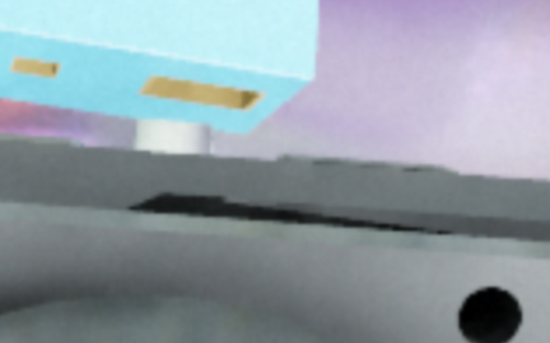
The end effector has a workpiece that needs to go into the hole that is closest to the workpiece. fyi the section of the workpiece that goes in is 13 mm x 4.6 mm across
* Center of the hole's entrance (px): [201, 93]
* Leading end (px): [174, 126]
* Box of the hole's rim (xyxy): [143, 76, 261, 109]
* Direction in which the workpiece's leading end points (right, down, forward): [0.07, -0.96, 0.27]
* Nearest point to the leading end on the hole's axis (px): [198, 132]
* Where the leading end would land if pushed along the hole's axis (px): [177, 87]

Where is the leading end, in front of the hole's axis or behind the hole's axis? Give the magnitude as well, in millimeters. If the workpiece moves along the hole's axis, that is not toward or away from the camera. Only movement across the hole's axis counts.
In front, 2.3 mm

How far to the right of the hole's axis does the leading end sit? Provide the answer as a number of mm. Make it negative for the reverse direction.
-4.2

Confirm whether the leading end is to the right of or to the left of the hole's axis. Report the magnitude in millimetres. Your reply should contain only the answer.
Left, 4.2 mm

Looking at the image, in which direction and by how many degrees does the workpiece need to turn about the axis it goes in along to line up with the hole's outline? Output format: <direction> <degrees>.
clockwise 11.9

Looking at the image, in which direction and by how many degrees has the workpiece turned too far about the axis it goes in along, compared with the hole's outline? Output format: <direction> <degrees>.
counterclockwise 11.9

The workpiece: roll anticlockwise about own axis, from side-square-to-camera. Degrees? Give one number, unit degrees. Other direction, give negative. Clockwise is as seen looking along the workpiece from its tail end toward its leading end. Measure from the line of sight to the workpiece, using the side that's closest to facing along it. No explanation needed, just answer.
-1.6
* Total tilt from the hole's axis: 5.2°
